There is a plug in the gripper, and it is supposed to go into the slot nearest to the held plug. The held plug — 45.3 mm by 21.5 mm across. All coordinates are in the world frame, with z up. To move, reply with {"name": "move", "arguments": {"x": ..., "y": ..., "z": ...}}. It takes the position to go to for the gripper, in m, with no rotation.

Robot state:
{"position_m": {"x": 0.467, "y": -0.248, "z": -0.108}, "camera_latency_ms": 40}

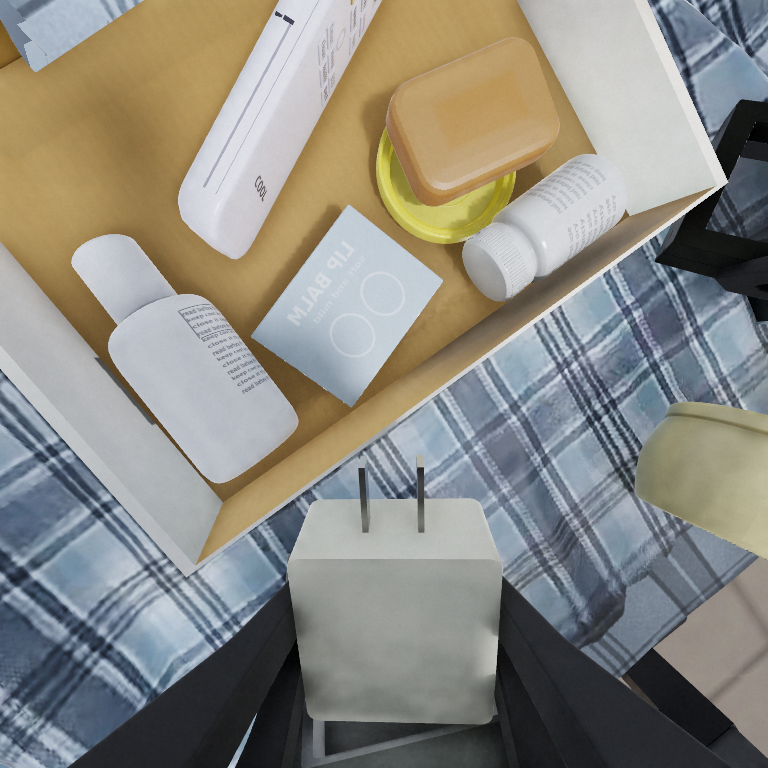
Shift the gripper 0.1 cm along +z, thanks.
{"name": "move", "arguments": {"x": 0.467, "y": -0.248, "z": -0.107}}

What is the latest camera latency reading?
40 ms
